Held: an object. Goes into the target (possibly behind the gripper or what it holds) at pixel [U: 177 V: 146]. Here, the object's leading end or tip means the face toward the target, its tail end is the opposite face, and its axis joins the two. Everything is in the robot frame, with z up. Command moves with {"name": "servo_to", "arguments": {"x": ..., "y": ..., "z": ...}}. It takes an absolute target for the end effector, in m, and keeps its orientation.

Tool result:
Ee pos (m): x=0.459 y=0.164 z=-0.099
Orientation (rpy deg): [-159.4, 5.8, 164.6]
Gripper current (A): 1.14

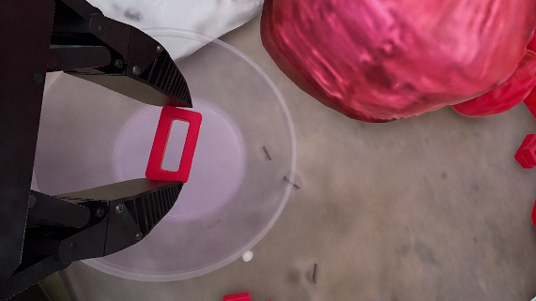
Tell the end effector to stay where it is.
{"name": "servo_to", "arguments": {"x": 0.459, "y": 0.164, "z": -0.099}}
